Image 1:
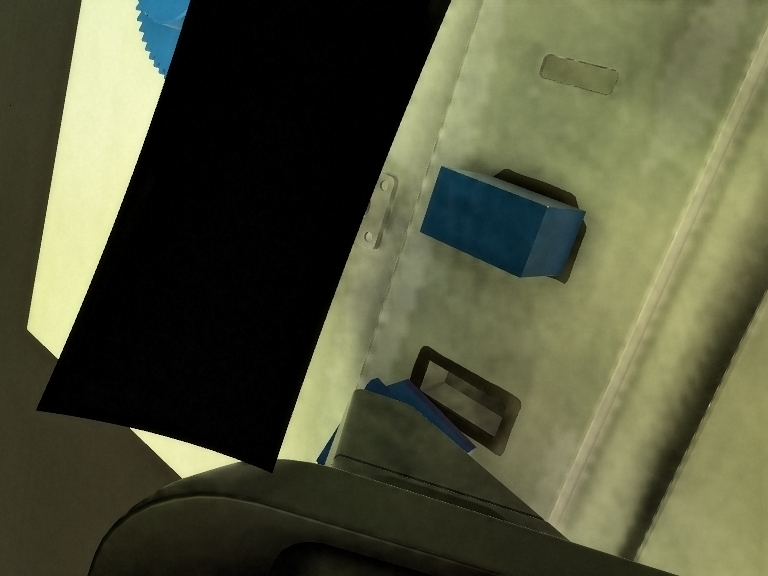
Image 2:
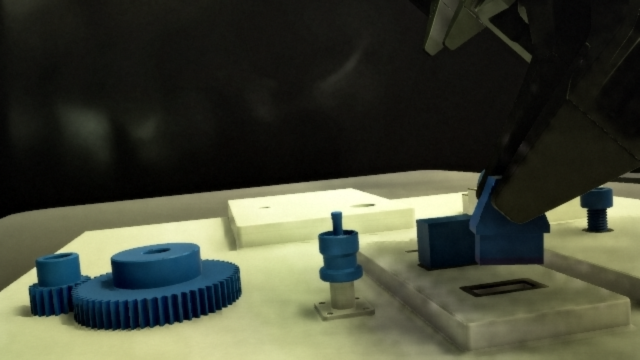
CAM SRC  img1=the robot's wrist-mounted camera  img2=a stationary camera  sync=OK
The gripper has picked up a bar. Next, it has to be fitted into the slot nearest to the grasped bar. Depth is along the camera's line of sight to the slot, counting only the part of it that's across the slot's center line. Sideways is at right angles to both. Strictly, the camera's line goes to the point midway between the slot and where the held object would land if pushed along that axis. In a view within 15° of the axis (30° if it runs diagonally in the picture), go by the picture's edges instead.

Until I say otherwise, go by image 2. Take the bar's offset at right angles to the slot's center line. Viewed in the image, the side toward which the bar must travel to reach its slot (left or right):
Left

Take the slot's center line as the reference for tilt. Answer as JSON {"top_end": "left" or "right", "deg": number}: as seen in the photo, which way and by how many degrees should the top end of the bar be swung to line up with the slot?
{"top_end": "left", "deg": 2.7}

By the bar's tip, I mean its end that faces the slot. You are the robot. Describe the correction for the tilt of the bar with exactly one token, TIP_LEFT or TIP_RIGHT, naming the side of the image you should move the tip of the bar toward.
TIP_RIGHT

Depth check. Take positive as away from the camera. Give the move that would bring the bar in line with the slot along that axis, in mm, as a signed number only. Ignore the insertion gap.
+3

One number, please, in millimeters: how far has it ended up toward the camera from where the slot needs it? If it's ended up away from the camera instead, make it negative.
+3 mm
